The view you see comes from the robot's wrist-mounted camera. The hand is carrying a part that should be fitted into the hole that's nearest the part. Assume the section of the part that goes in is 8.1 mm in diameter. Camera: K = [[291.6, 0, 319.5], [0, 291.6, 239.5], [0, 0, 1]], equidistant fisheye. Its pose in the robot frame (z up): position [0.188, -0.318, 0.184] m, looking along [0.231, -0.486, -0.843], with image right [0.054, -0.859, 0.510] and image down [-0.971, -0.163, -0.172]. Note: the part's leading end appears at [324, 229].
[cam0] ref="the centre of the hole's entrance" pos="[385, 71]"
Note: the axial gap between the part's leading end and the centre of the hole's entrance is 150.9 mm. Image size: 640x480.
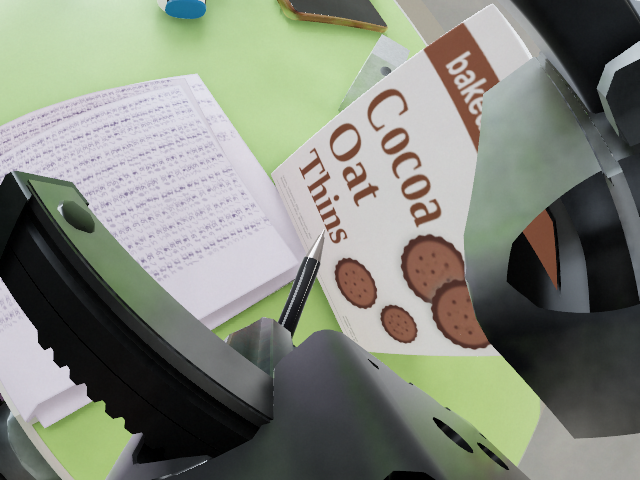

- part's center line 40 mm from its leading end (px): [291, 313]
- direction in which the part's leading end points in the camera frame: [0.34, -0.86, 0.39]
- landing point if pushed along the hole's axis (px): [392, 63]

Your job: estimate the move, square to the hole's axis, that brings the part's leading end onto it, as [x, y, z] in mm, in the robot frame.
[-0.6, -1.7, -9.5]

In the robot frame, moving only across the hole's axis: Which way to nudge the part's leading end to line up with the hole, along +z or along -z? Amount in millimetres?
-z, 9 mm

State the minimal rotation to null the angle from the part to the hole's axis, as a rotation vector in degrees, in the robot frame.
[0, -1, -1]

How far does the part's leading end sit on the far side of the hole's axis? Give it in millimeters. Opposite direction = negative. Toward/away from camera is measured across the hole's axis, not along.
-9

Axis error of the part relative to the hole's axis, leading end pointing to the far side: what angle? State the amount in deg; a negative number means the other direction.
0

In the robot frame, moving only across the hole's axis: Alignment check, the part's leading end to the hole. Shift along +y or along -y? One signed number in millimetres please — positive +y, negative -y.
-2

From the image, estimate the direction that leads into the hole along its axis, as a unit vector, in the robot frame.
[0.94, -0.35, 0.00]
